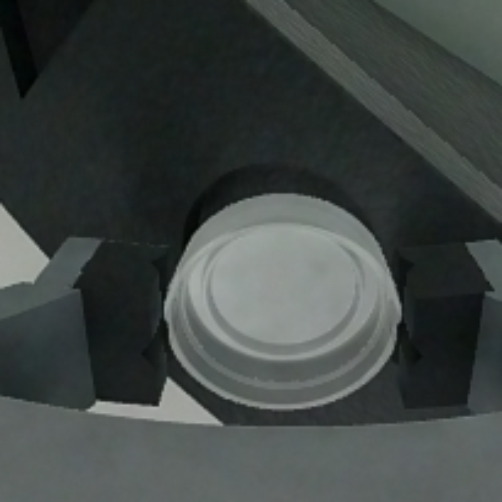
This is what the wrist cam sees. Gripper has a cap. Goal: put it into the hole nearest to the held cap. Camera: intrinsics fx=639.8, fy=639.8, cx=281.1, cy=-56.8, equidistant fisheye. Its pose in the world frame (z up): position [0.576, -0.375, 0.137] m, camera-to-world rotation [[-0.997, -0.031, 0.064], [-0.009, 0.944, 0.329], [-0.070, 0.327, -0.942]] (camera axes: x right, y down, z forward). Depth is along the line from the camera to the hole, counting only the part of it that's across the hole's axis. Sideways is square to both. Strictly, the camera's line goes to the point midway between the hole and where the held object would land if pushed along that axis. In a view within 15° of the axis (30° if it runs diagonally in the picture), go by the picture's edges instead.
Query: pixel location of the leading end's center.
(283, 283)

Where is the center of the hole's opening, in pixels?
(277, 260)

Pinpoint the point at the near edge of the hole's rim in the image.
(329, 180)

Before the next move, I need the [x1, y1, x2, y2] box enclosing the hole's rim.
[182, 163, 381, 345]

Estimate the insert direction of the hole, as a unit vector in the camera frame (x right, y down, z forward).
[0.26, 0.08, 0.96]

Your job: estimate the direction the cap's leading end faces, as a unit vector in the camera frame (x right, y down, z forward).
[0.01, 0.00, 1.00]

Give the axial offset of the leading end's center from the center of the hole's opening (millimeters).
4.3 mm

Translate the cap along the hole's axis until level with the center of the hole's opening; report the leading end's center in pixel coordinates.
(290, 272)

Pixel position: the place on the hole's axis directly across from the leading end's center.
(269, 270)

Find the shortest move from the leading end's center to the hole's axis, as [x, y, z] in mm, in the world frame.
[2.1, -1.6, -1.1]

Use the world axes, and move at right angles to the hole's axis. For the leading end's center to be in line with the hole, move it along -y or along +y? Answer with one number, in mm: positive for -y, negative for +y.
1.6

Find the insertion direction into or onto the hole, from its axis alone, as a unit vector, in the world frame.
[-0.20, 0.39, -0.90]

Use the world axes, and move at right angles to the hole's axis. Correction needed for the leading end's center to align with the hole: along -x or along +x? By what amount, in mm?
+x, 2.1 mm
